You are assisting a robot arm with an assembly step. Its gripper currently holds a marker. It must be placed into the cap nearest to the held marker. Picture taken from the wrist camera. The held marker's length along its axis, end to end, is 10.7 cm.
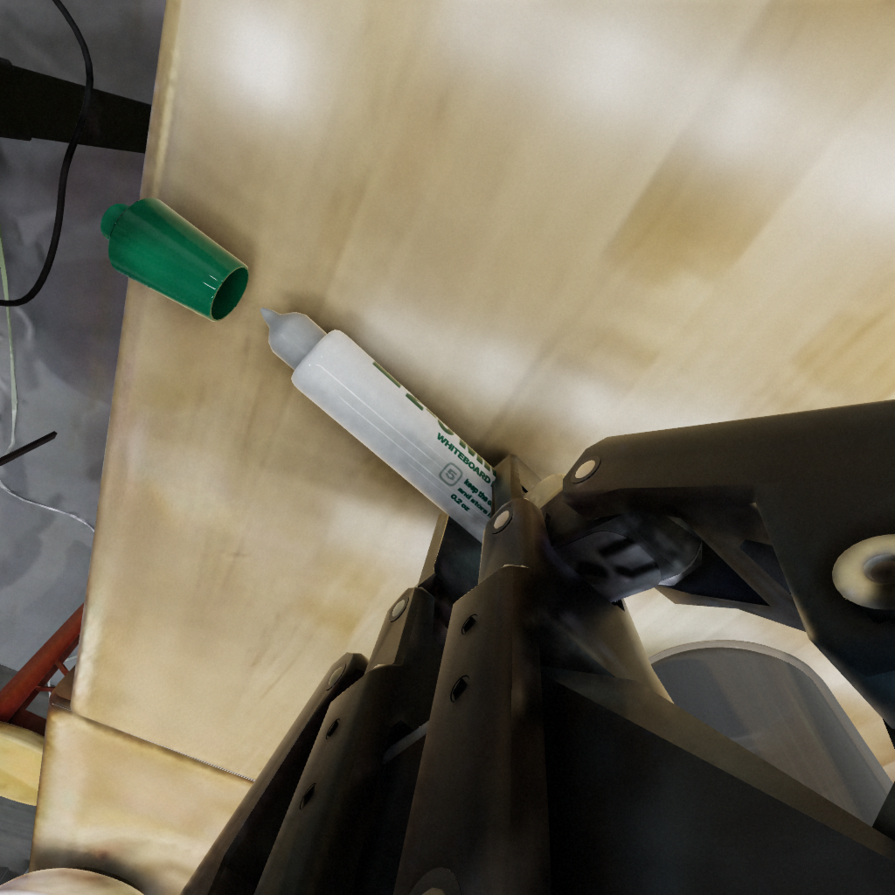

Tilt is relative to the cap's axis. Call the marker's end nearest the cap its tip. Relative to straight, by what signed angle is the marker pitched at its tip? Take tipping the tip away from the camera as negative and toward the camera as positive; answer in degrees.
+3°
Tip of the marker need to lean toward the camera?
No
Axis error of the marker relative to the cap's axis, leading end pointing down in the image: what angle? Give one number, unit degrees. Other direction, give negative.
-9
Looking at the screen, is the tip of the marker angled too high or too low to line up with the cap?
Too high
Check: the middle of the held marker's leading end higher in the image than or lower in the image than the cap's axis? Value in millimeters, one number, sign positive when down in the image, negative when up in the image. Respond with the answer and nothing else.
-1.0
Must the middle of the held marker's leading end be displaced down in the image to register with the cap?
Yes
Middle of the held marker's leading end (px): [261, 309]
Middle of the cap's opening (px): [230, 294]
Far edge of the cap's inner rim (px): [239, 299]
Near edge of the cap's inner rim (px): [219, 287]
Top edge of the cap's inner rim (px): [245, 268]
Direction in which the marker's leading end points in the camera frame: [-0.72, -0.64, -0.25]
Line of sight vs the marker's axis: 77°
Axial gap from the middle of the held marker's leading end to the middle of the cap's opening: 7.3 mm
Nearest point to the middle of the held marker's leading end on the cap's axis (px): [259, 312]
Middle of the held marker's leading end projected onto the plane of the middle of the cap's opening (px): [232, 290]
